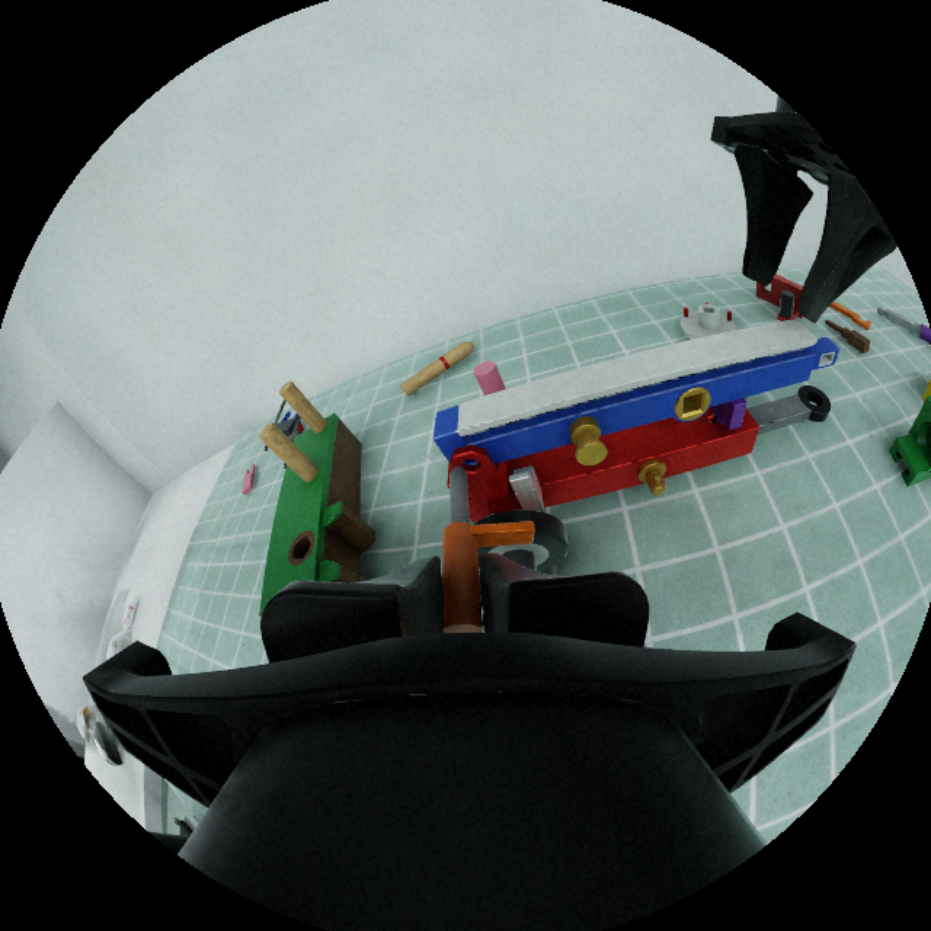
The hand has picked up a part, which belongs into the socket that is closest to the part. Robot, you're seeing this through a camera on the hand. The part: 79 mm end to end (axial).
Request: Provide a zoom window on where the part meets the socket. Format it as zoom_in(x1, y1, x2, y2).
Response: zoom_in(410, 400, 560, 550)
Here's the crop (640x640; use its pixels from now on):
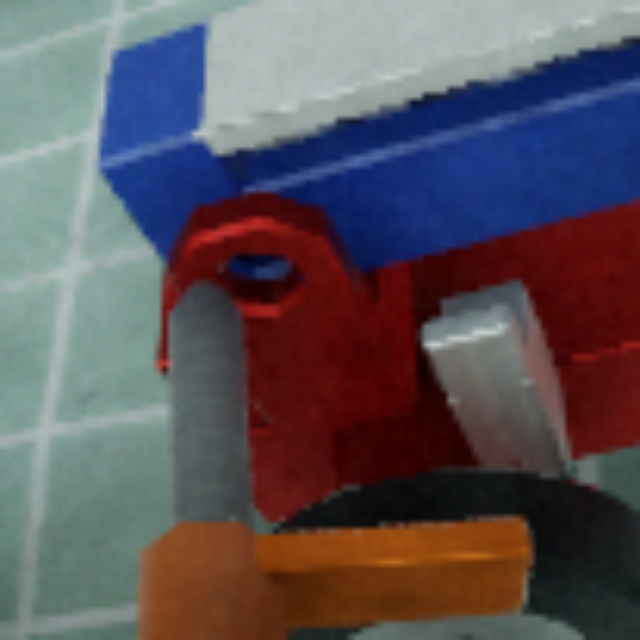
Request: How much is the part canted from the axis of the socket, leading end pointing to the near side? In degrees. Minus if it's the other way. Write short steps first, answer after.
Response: If it were straight, the part would be seen about 50° from end-on
It's seen about 42° from end-on
Its rear end leans 50 - 42 = 8° to the near side, so its leading end points to the far side
Final answer: -8
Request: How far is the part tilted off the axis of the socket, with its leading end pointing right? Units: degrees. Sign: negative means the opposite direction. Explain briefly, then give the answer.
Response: Leading end at (205, 295)
30 mm back along its center line: (210, 503)
If it were straight, that would be at (192, 528)
The difference has a component of 17.8 px right
At about 10.28 px/mm, that's 17.8 / 10.28 = 1.7 mm
Its rear end leans asin(1.7 / 30) = 3° that way, so its leading end points left
Final answer: -3
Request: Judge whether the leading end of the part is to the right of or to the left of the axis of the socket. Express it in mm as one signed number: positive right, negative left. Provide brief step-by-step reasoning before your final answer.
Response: Leading end at (205, 295), socket at (258, 285)
Gap along the axis ≈ 1.5 mm
Pushed straight in, it lands at (206, 285)
Its miss has a component of 52.4 px left
Scale that way ≈ 8.95 px/mm
Offset = 52.4 / 8.95 = 5.9 mm
Final answer: -5.9
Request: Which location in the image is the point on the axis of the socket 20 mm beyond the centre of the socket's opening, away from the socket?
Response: (254, 433)
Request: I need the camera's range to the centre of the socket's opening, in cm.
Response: 15.9 cm
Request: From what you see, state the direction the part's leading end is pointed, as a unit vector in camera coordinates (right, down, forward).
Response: [-0.03, -0.66, 0.75]
